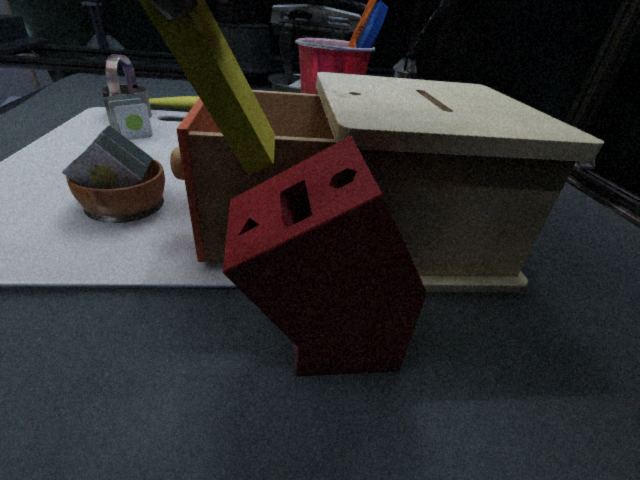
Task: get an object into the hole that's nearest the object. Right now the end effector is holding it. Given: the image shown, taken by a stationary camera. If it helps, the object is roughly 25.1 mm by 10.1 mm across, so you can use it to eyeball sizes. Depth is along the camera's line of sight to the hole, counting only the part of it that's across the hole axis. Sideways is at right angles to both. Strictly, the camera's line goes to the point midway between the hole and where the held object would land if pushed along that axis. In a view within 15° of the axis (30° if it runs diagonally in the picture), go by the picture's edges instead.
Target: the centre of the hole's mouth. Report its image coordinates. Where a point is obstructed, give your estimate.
(294, 202)
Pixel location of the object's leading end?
(263, 154)
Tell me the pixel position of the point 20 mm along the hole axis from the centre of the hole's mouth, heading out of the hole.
(268, 164)
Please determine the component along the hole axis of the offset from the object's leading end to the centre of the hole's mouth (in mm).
24.3 mm
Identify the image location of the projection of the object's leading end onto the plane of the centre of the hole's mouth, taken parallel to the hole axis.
(295, 202)
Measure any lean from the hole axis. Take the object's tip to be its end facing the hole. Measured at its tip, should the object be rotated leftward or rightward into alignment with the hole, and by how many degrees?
Rightward, 4°
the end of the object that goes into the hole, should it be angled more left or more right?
right
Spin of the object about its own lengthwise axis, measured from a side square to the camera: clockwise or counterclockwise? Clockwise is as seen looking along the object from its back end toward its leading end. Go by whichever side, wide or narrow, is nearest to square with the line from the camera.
clockwise
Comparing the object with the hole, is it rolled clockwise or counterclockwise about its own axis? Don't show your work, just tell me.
clockwise
